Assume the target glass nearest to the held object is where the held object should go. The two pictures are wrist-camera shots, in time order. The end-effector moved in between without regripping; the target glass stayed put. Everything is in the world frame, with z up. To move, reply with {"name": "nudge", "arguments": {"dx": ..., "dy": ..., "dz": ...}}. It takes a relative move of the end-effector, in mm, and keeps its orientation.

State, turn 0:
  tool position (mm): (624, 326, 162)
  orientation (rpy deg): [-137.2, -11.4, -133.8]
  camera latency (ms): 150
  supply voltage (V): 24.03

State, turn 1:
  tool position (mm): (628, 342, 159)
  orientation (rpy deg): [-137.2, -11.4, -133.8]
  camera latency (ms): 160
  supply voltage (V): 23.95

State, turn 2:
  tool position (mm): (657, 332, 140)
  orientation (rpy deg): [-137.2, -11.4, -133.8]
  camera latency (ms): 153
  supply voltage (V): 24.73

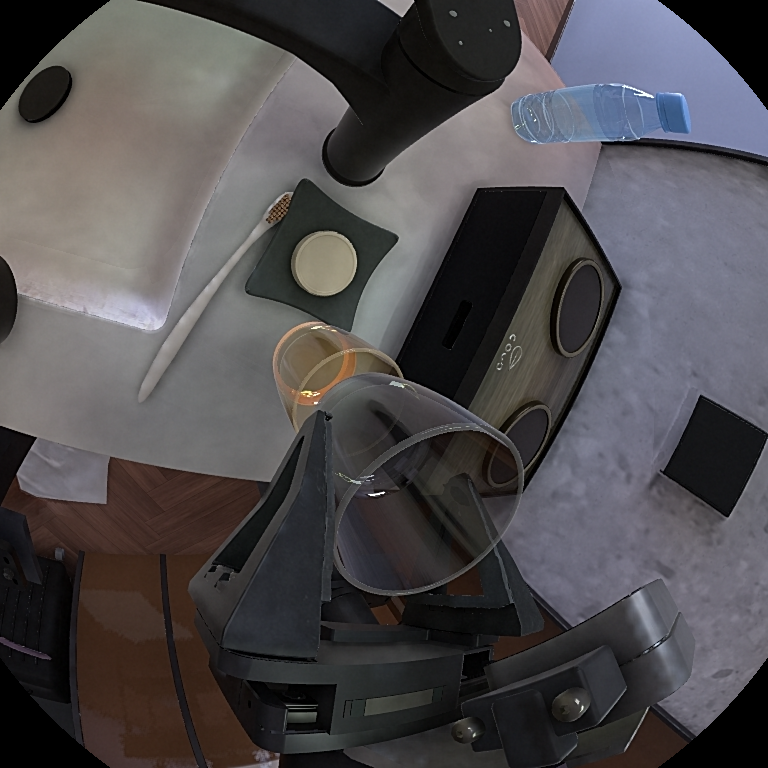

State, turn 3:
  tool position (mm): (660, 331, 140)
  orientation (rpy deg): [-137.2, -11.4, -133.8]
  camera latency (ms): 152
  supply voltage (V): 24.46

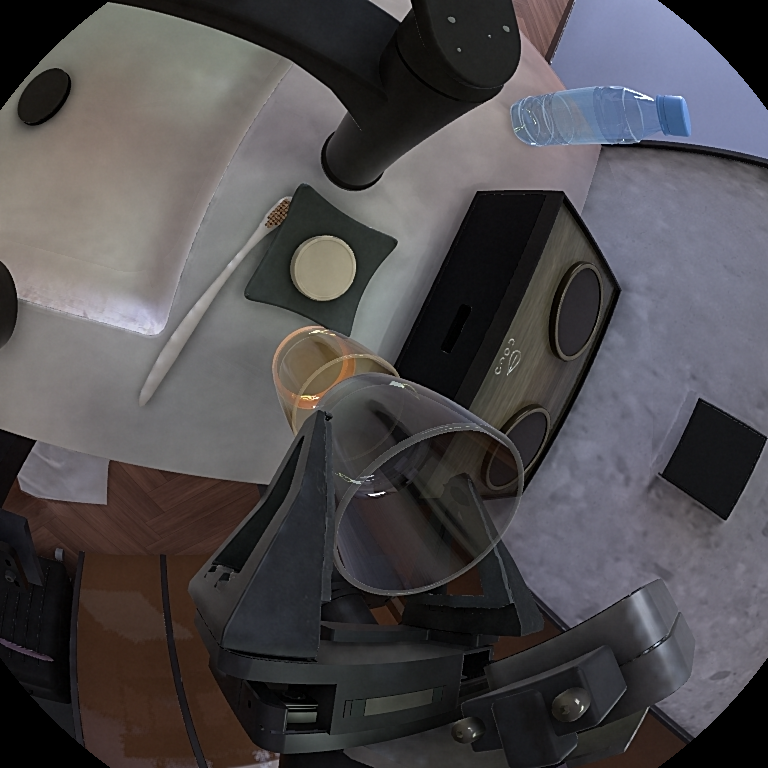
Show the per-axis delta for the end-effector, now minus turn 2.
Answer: (3, -1, 0)

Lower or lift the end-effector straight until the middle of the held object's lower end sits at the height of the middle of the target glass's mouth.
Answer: {"name": "nudge", "arguments": {"dx": 0, "dy": 0, "dz": -23}}

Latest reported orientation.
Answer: [-137.2, -11.4, -133.8]
